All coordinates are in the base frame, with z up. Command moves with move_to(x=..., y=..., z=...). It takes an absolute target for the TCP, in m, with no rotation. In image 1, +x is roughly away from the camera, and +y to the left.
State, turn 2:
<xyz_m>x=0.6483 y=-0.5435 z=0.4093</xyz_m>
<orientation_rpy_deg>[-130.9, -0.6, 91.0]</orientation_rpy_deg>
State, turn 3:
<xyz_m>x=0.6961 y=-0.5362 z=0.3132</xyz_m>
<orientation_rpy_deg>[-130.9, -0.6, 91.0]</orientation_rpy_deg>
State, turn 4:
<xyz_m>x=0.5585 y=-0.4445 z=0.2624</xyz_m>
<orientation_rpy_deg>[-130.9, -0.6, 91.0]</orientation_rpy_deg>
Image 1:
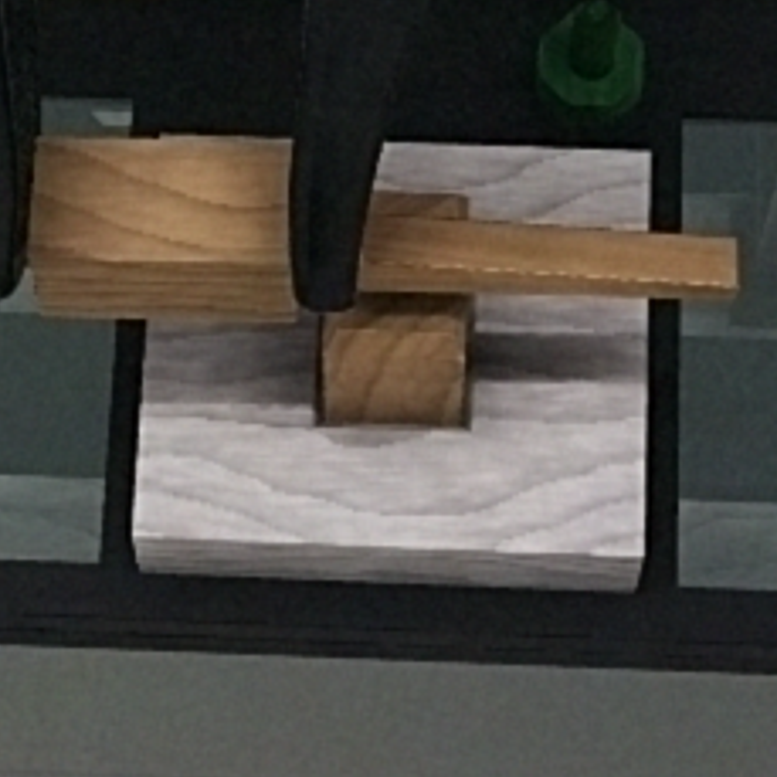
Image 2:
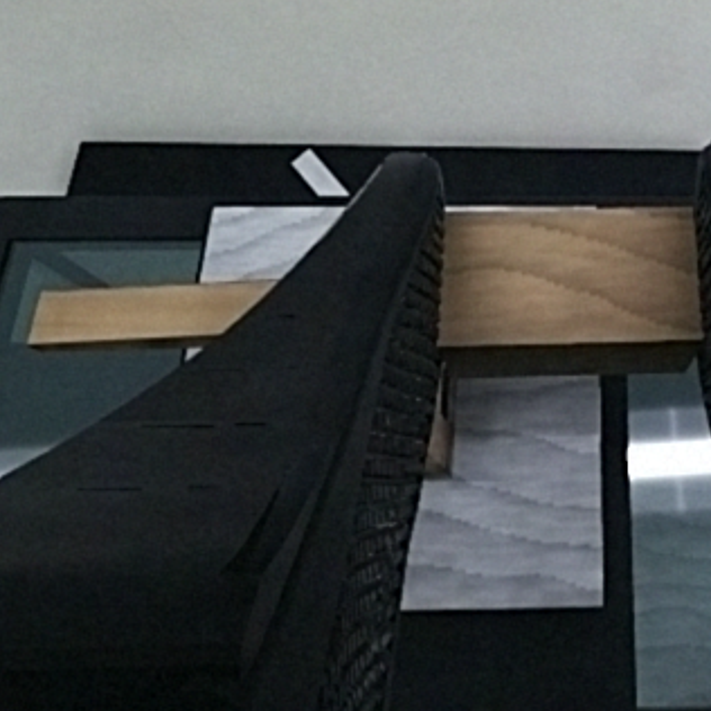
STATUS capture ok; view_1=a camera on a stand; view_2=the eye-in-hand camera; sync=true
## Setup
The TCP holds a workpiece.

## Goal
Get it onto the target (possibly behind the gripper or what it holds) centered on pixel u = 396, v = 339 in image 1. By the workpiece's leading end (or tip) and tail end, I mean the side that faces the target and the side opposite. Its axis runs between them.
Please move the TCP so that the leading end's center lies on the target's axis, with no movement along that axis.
move_to(x=0.5622, y=-0.4452, z=0.2624)

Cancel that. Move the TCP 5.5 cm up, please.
move_to(x=0.5585, y=-0.4445, z=0.3174)

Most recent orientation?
[-130.9, -0.6, 91.0]
